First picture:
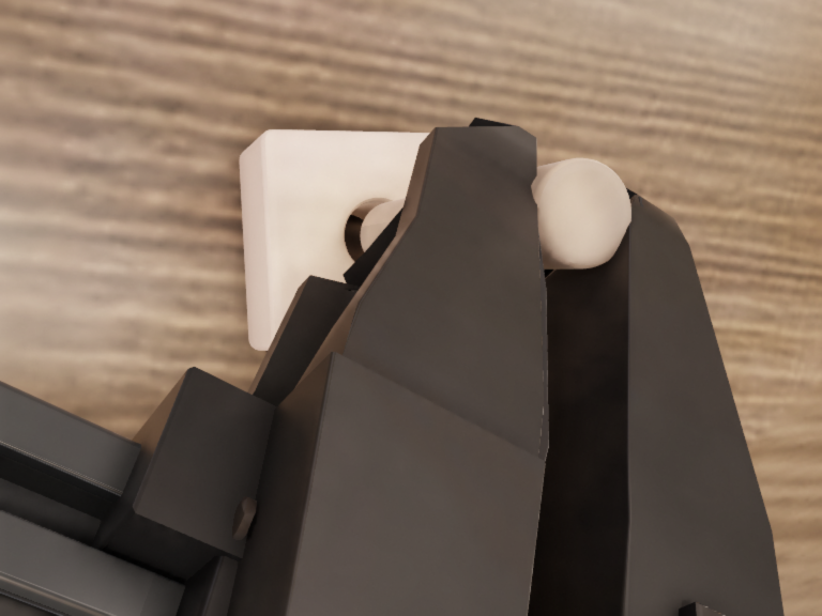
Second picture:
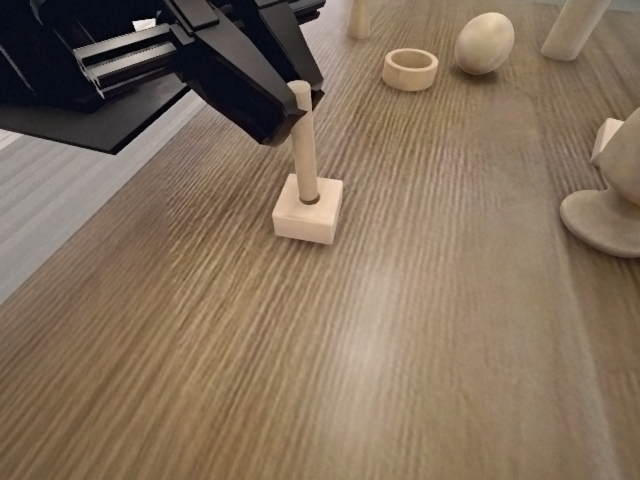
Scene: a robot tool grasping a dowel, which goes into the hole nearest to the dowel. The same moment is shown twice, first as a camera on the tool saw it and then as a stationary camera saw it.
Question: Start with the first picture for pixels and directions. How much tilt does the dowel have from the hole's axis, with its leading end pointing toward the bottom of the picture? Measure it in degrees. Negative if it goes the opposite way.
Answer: -2

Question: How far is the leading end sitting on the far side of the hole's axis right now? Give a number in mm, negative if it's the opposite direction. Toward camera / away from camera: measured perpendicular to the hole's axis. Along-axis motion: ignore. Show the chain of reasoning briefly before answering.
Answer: The first picture: leading end at (392, 236), hole at (381, 236)
The second picture: leading end at (308, 194), hole at (309, 196)
Let g be the gap along the axis, d the offset away from the first picture's camera, and s the offset downward in the first picture
s ≈ 0.5 mm
In the first picture it looks 1.4 mm out along the axis: 0.36 g + 0.93 d - 0.01 s = 1.4
In the second picture it looks 1.0 mm out along the axis: 0.71 g - 0.7 d = 1.0
Solving: g = 2.1 mm, d = 0.7 mm
Final answer: +0.7

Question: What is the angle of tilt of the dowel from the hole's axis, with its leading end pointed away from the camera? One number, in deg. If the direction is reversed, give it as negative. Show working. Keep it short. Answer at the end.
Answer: Leading end at (392, 236)
30 mm back along its center line: (486, 220)
If it were straight, that would be at (498, 205)
The difference has a component of 15.8 px nearer to the camera
At about 8.9 px/mm, that's 15.8 / 8.9 = 1.8 mm
Its rear end leans asin(1.8 / 30) = 3° that way, so its leading end points further from the camera
Final answer: +3
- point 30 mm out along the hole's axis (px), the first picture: (482, 205)
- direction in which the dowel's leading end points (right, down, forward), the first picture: [-0.33, -0.02, 0.94]
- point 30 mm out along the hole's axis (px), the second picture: (307, 142)
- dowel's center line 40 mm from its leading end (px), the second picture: (301, 112)
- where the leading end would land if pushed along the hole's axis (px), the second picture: (308, 197)
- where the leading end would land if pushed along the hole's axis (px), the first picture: (387, 238)
